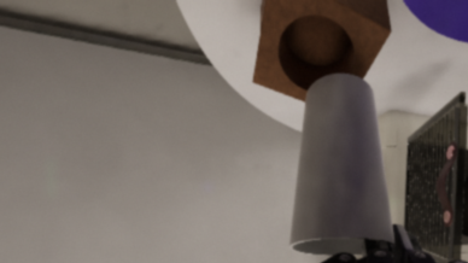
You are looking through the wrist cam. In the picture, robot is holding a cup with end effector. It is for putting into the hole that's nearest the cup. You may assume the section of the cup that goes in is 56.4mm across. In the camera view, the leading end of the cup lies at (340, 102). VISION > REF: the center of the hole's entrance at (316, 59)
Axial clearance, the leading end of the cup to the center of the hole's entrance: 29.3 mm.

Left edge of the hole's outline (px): (278, 56)
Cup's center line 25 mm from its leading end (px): (340, 130)
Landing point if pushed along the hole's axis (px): (340, 76)
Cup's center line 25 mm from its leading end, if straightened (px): (340, 126)
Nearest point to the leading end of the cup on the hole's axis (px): (315, 85)

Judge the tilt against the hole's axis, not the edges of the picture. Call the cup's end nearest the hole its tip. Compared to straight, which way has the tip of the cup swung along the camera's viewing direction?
Toward the camera

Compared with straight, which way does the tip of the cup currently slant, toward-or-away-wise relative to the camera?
Toward the camera

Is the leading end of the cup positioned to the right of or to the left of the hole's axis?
Right

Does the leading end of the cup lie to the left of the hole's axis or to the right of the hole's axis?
Right

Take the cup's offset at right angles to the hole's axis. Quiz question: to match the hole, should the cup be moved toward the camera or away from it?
Toward it

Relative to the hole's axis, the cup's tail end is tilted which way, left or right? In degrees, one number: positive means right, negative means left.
1.3
